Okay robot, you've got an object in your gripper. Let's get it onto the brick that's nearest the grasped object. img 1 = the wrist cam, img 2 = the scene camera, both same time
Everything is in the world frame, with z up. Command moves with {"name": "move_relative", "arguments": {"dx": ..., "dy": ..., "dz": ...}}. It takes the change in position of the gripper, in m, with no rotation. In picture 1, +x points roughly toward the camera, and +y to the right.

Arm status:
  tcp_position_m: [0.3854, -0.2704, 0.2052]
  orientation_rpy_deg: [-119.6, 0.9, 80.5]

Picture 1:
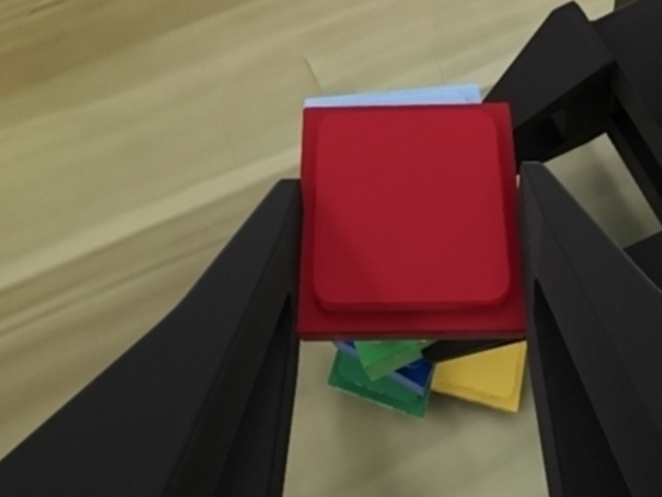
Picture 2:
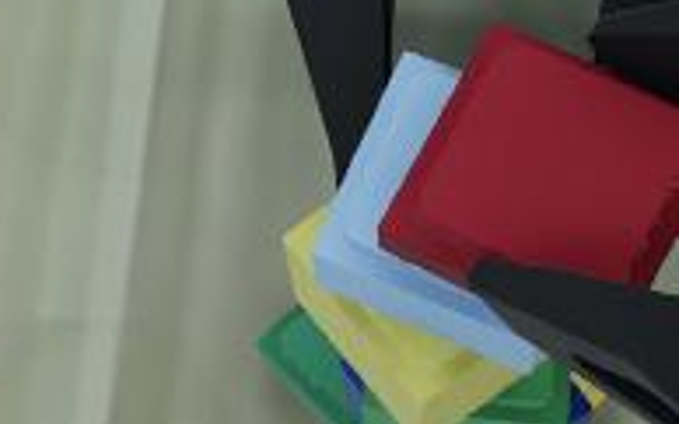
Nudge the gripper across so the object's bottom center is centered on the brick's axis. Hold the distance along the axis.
{"name": "move_relative", "arguments": {"dx": -0.0101, "dy": 0.0000, "dz": 0.0000}}
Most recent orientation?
[-119.6, 0.9, 80.5]
